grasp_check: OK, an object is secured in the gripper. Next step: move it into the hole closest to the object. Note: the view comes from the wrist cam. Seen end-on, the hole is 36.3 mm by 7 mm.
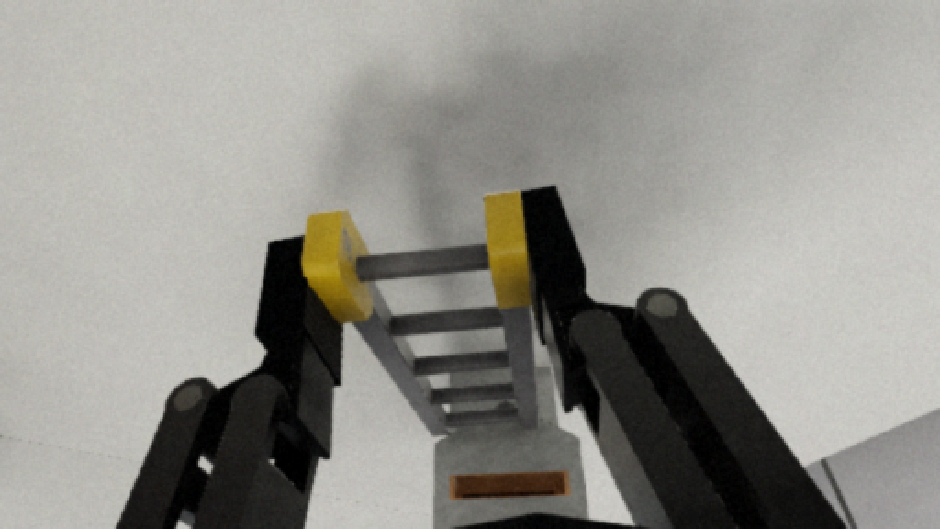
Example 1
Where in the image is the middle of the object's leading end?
x=487, y=429

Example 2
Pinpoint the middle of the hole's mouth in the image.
x=509, y=485

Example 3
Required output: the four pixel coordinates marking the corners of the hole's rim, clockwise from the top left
x=454, y=476, x=563, y=471, x=565, y=494, x=454, y=498

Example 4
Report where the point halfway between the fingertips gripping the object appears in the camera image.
x=423, y=254

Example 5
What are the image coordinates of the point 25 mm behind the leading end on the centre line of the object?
x=479, y=407

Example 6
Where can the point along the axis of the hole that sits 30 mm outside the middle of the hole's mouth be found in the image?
x=509, y=467

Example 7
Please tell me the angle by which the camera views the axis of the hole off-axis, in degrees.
9.1

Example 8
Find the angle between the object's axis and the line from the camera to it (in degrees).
15.6

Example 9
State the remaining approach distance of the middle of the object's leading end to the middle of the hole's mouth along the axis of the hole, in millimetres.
Hard to tell when looking along the axis: about 0 to 11 mm. A side view would settle it.

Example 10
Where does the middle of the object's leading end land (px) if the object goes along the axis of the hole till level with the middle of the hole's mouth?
x=487, y=432

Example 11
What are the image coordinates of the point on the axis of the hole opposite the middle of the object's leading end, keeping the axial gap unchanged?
x=509, y=482

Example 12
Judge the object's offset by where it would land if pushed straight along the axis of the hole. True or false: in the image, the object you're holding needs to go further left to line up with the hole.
False

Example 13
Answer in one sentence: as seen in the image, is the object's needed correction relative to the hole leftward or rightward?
Its needed correction is rightward.

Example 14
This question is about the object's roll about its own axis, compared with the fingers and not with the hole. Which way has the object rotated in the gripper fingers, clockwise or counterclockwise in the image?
Clockwise

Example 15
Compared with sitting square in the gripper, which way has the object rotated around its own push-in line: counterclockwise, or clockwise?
It has rotated clockwise, by 6.4 degrees.

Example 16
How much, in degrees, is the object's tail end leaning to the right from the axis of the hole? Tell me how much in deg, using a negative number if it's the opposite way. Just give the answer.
-4.1

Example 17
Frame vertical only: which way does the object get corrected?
Toward the bottom

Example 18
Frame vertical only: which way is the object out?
Toward the top

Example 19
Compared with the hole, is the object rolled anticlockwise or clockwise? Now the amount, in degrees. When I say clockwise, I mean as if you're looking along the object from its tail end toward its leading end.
0.9° anticlockwise
